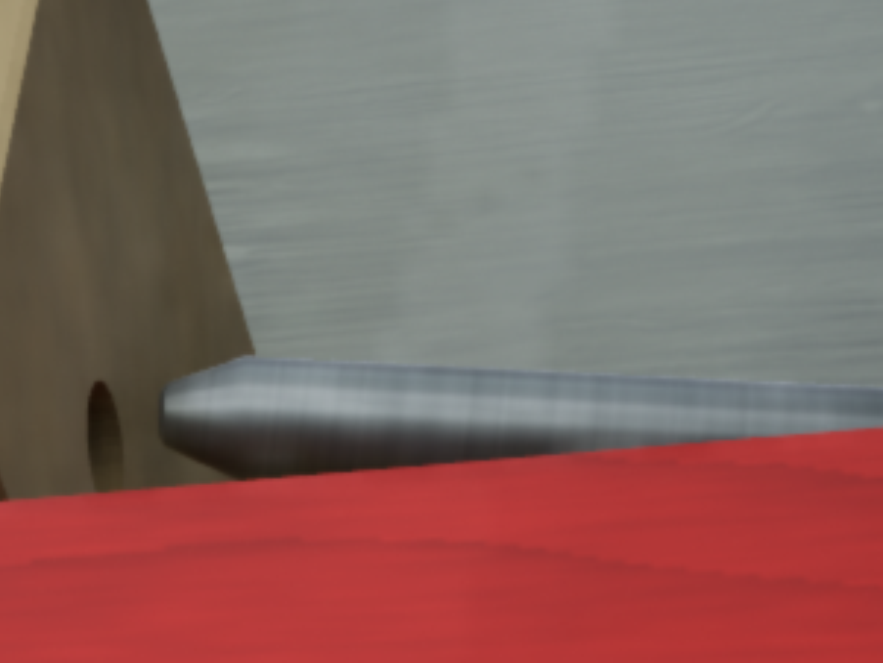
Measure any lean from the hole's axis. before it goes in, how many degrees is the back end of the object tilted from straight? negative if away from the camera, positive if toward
-13°
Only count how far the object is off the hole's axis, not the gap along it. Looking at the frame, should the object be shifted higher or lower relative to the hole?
Lower
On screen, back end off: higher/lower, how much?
Lower, 8°
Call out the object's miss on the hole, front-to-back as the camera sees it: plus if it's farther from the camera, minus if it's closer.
+1.4 mm
